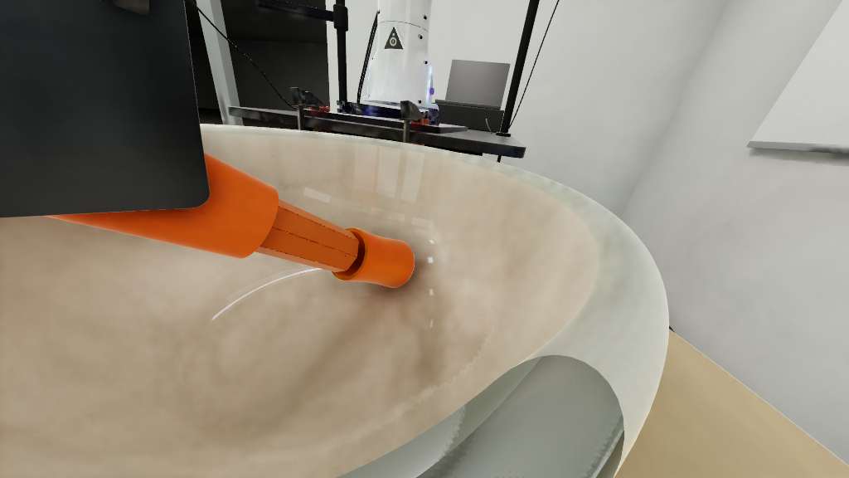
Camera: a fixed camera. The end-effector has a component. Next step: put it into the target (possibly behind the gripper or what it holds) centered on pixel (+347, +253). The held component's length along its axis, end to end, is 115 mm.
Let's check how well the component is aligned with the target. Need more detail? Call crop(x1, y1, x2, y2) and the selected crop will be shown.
crop(180, 110, 390, 320)
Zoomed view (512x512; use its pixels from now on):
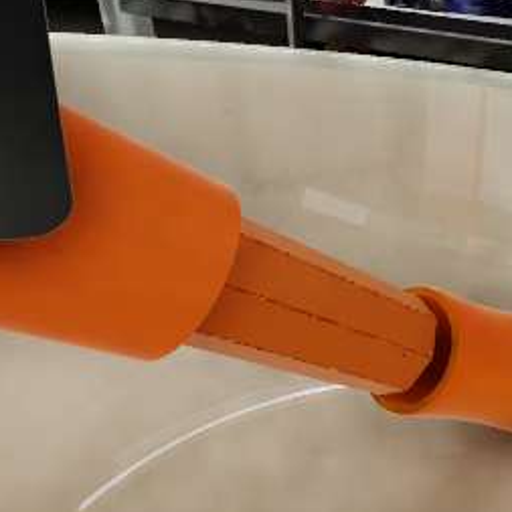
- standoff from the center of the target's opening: 2 mm
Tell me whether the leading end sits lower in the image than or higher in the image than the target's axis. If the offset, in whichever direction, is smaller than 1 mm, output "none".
none
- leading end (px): [398, 345]
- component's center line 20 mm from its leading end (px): [251, 293]
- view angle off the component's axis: 50°
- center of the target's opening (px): [408, 349]
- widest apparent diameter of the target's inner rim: 113 px
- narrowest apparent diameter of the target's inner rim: 80 px
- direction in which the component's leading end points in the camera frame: [0.48, 0.31, 0.82]
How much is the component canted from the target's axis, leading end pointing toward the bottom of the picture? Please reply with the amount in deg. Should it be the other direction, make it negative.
6
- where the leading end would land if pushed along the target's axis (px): [409, 347]
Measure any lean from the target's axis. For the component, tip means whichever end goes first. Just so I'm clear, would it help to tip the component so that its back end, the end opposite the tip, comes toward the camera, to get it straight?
Yes
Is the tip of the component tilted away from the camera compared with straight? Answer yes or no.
no
